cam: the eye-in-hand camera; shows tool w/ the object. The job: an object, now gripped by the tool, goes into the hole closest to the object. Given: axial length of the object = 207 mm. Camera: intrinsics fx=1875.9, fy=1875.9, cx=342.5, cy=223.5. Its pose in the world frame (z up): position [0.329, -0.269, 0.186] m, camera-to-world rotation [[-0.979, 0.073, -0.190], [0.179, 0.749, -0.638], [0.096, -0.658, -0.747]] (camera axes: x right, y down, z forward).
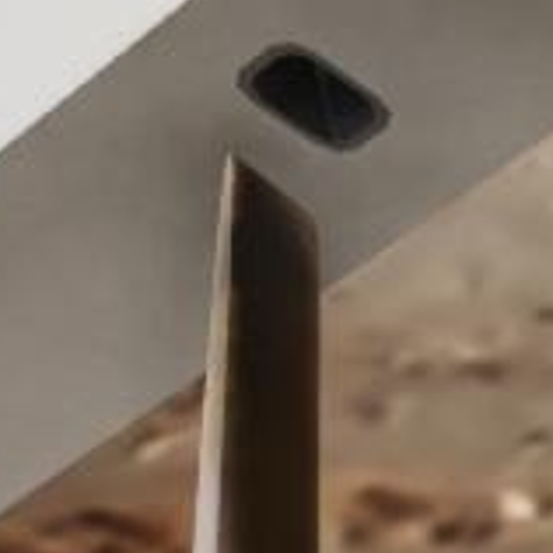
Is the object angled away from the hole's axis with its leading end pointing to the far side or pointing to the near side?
Far side
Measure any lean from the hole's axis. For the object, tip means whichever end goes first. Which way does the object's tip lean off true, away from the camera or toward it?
Away
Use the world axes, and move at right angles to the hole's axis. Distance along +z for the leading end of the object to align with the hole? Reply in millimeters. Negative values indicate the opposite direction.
0
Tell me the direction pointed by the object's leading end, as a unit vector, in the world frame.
[-0.19, -0.98, 0.00]
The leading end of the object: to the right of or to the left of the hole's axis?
Left
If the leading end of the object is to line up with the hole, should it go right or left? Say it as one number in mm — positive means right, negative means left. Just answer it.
4
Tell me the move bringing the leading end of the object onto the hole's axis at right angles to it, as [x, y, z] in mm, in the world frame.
[-4.3, 0.0, 0.3]
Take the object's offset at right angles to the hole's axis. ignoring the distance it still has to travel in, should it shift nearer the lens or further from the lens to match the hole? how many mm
further from the lens, 1 mm
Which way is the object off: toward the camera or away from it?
Toward the camera, 1 mm.
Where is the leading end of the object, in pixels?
(273, 188)
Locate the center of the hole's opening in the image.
(315, 99)
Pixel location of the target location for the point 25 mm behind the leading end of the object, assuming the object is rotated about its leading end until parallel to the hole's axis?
(337, 494)
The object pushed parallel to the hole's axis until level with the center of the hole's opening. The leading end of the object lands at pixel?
(255, 106)
